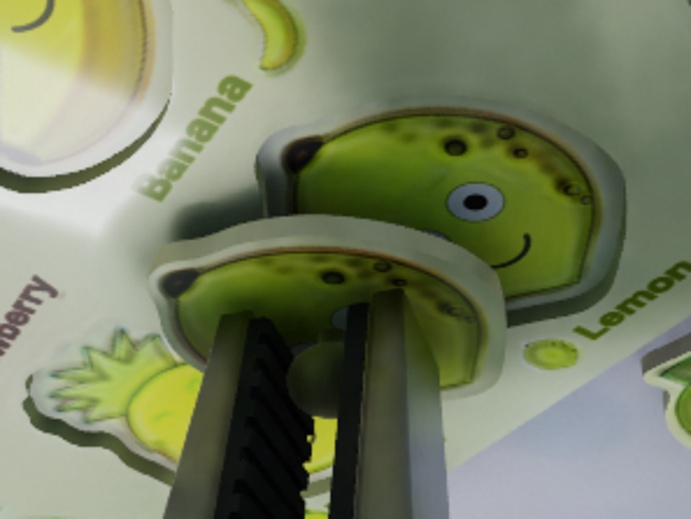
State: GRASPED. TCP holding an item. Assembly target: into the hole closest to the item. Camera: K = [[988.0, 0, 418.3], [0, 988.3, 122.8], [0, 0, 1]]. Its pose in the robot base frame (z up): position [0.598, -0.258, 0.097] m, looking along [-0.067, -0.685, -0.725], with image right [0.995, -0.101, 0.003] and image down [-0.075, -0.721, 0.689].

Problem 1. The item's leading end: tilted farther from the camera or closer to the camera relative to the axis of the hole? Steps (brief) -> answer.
Leading end at (336, 315)
10 mm back along its center line: (332, 378)
If it were straight, that would be at (332, 375)
The difference has a component of 3.3 px farther from the camera
At about 3.92 px/mm, that's 3.3 / 3.92 = 0.8 mm
Its tail end leans asin(0.8 / 10) = 5° that way, so its leading end points closer to the camera
Final answer: Closer

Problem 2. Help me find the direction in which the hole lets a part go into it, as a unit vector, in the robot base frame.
[0.00, 0.00, -1.00]

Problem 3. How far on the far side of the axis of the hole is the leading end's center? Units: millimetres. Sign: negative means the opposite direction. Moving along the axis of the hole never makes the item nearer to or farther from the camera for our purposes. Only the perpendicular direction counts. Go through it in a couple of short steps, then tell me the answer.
Leading end at (336, 315), hole at (445, 225)
Gap along the axis ≈ 5.5 mm
Pushed straight in, it lands at (338, 285)
Its miss has a component of 61.7 px farther from the camera
Scale that way ≈ 4.32 px/mm
Offset = 61.7 / 4.32 = 14.3 mm
Final answer: 14.3

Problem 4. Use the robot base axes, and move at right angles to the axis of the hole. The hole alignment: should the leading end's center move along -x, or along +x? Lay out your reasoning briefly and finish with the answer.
Move right ≈ 15.4 mm, along [0.99, -0.14, 0.00]
Move farther from the camera ≈ -14.3 mm, along [-0.14, -0.99, 0.00]
x: 15.4 × 0.99 + -14.3 × -0.14 = 17.2 mm
Final answer: +x

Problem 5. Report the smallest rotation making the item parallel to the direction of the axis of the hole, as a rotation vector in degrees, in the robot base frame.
[-5, 1, 0]

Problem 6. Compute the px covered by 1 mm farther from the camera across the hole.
4.6

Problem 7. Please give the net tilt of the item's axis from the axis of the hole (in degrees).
5
